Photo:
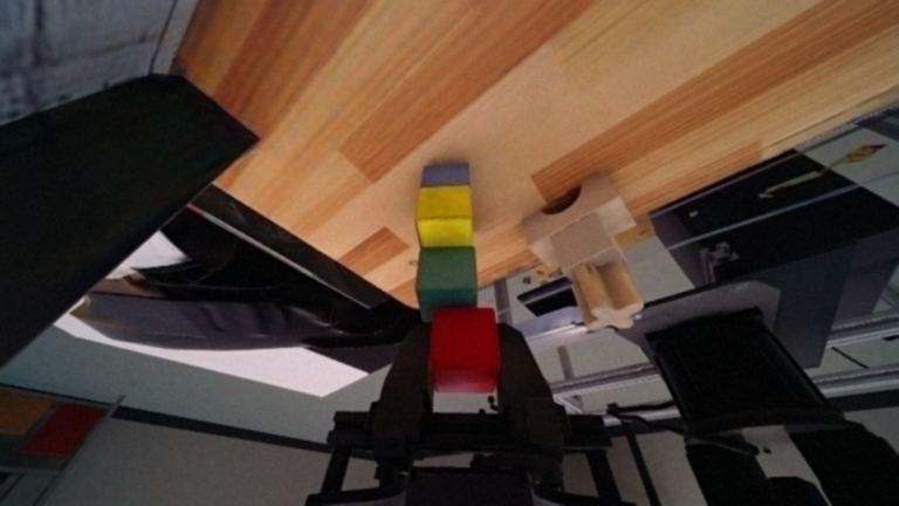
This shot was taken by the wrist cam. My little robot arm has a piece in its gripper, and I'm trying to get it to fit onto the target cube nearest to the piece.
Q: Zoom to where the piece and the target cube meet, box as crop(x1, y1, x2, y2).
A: crop(360, 260, 540, 440)
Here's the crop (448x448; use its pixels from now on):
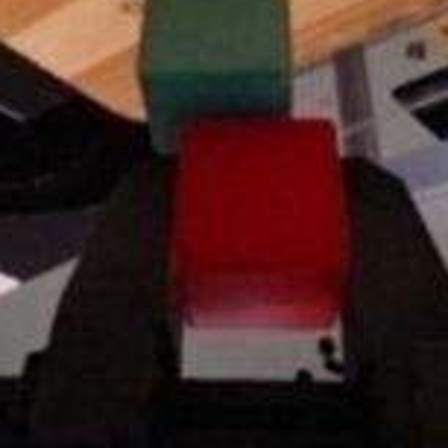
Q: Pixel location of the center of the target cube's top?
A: (218, 118)
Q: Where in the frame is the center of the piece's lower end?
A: (258, 156)
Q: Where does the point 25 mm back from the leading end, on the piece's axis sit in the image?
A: (261, 279)
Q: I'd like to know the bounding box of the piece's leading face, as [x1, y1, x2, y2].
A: [182, 115, 335, 192]
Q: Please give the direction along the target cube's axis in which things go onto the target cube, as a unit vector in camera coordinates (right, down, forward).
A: [0.02, -0.72, 0.69]
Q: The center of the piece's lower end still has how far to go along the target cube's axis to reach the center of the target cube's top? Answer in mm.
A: 2.6 mm
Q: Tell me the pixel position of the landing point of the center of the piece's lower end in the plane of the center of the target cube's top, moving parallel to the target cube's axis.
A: (258, 145)
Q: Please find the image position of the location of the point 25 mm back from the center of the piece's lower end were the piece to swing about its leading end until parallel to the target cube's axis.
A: (261, 280)
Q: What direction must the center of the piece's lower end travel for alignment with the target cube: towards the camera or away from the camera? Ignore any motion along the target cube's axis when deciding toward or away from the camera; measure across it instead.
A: Towards
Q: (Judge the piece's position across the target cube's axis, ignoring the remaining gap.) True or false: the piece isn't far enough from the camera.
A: False
